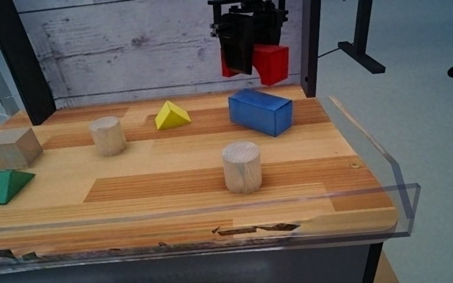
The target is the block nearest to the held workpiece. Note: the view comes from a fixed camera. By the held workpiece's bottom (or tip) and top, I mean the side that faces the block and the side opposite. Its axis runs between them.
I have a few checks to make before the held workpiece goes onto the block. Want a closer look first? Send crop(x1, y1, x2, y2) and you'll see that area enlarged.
crop(220, 40, 340, 160)
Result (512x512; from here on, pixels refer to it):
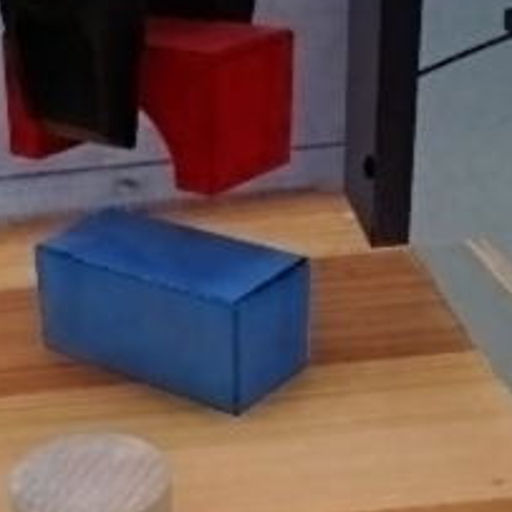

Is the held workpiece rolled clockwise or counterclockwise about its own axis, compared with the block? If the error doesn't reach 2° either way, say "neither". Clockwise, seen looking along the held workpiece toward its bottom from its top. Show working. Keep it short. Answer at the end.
Across its bottom, its midline runs from x=50, y=140 to x=254, y=179
Matched to the block, that would run from x=50, y=140 to x=254, y=180
So it's rolled about 0°
Final answer: neither

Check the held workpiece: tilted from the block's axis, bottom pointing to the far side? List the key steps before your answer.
If it were straight, the held workpiece would be seen about 70° from end-on
It's seen about 74° from end-on
Its top leans 74 - 70 = 4° to the far side, so its bottom points to the near side
Final answer: no

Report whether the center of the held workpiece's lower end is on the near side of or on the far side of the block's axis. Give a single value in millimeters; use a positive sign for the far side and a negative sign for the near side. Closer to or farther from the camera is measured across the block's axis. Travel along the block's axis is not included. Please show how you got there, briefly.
Bottom at x=145, y=158, block at x=167, y=250
Gap along the axis ≈ 19.4 mm
Pushed straight on, it lands at x=150, y=236
Its miss has a component of 14.7 px to the far side
Scale that way ≈ 1.72 px/mm
Offset = 14.7 / 1.72 = 8.5 mm
Final answer: +8.5

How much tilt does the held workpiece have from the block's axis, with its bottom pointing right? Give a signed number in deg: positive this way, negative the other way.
-2

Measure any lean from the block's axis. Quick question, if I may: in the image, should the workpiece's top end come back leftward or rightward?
It should come back 2° leftward.
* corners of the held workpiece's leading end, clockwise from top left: x=8, y=155, x=89, y=126, x=293, y=162, x=213, y=198
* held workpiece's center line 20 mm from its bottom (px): x=143, y=71
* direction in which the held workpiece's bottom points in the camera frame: [0.07, 0.88, 0.47]
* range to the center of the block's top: 30.4 cm
